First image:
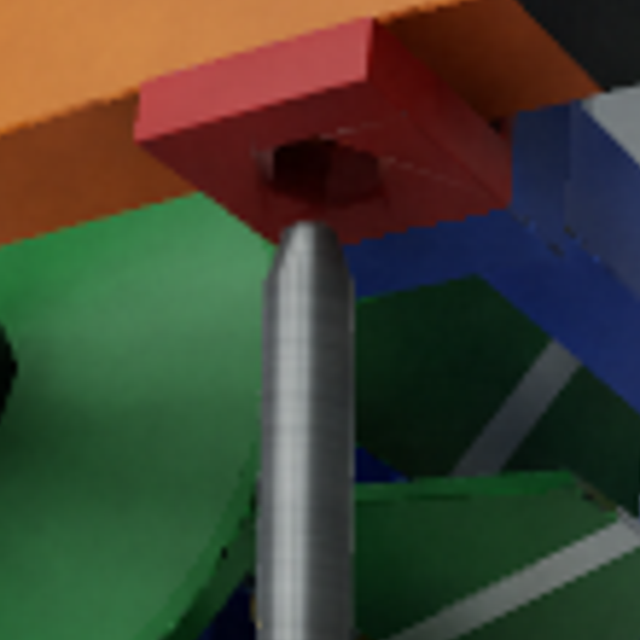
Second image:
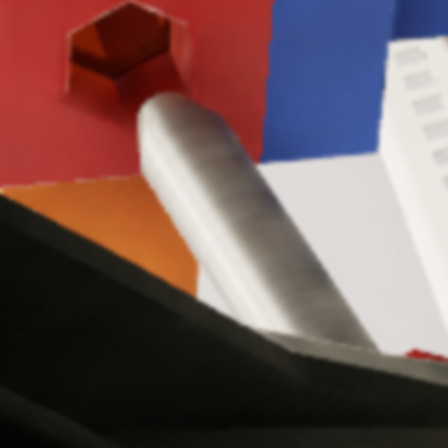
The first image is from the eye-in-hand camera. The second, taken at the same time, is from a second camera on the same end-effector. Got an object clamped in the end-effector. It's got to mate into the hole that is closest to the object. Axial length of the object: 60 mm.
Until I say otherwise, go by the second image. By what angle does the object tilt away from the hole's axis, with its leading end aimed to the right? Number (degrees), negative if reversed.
-9

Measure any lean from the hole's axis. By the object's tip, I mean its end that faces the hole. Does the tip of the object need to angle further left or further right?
Further right

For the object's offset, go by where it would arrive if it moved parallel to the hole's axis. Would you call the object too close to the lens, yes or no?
No

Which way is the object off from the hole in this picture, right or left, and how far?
Right, 1.0 mm

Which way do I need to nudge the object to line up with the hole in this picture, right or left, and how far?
Left, 1.0 mm

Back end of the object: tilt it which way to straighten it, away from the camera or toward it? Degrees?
Toward the camera, 5°

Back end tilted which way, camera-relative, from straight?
Away from the camera.

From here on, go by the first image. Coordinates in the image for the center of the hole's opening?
(321,174)

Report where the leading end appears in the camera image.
(309,228)

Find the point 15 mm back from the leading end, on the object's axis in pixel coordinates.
(306,448)

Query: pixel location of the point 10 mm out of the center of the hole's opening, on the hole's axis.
(308,309)

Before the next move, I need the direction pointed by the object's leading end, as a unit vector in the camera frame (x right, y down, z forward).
[0.01, -1.00, 0.03]

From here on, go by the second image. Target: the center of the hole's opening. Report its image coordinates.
(128,64)

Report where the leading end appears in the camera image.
(161,111)

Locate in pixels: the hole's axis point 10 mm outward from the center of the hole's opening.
(161,159)

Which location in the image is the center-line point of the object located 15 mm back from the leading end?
(258,260)

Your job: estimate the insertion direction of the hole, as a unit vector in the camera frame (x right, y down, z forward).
[-0.26, -0.54, 0.80]

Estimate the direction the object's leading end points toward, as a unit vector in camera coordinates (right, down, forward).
[-0.42, -0.55, 0.72]

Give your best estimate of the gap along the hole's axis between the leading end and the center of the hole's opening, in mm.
2.9 mm

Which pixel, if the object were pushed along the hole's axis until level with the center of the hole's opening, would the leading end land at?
(151,84)

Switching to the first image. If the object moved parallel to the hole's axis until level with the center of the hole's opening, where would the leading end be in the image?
(313,190)

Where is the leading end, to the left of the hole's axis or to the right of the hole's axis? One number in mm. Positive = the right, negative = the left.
-0.4
